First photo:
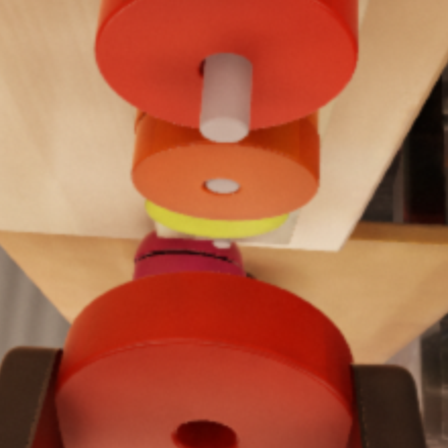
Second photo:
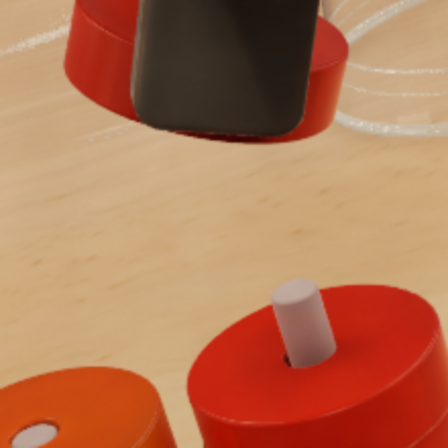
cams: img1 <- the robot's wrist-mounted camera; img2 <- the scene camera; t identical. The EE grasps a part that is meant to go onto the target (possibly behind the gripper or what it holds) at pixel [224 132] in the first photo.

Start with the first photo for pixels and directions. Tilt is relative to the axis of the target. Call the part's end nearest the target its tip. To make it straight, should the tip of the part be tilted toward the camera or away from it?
The tip should be tilted 27.2° toward the camera.

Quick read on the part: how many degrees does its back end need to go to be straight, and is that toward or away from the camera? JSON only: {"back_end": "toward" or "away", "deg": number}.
{"back_end": "away", "deg": 27.2}

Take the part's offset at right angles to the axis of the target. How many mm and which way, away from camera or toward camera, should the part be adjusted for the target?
4.0 mm toward the camera.
